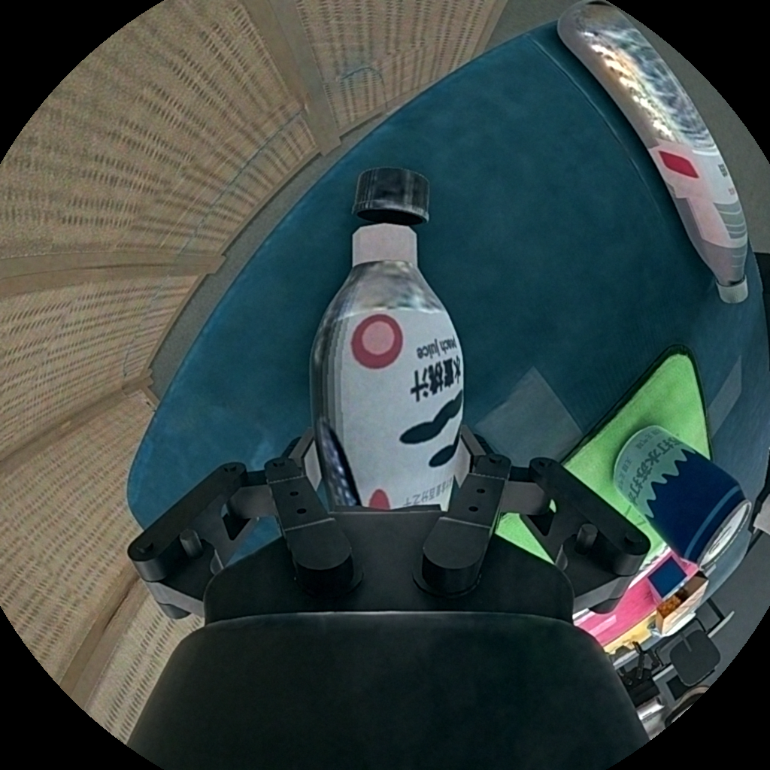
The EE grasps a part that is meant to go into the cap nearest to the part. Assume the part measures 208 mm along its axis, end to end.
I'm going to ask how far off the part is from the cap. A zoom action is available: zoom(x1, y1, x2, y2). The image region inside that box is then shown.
zoom(230, 170, 530, 470)
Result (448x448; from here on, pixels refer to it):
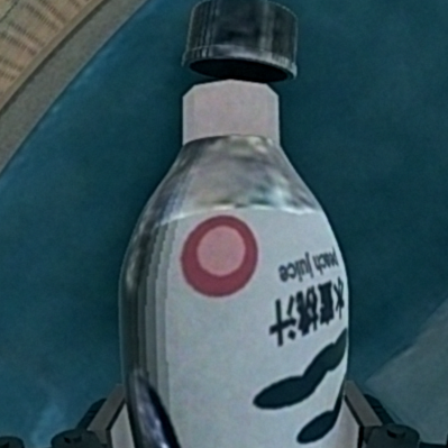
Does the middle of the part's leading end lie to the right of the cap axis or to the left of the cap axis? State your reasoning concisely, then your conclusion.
Leading end at (230, 95), cap at (238, 71)
Gap along the axis ≈ 7.5 mm
Pushed straight in, it lands at (233, 71)
Its miss has a component of 5.5 px left
Scale that way ≈ 3.38 px/mm
Offset = 5.5 / 3.38 = 1.6 mm
Final answer: left
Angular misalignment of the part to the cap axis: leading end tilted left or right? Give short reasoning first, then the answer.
Leading end at (230, 95)
50 mm back along its center line: (233, 260)
If it were straight, that would be at (213, 257)
The difference has a component of 19.6 px right
At about 3.33 px/mm, that's 19.6 / 3.33 = 5.9 mm
Its back end leans asin(5.9 / 50) = 7° that way, so its leading end points left
Final answer: left
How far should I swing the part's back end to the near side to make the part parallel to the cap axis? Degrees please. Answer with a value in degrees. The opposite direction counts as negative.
-8
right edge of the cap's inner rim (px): (288, 77)
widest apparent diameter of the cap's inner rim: 100 px
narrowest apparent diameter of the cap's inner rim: 23 px
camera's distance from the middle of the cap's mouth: 14.1 cm
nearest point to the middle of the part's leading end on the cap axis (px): (236, 95)
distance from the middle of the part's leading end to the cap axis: 2.2 mm
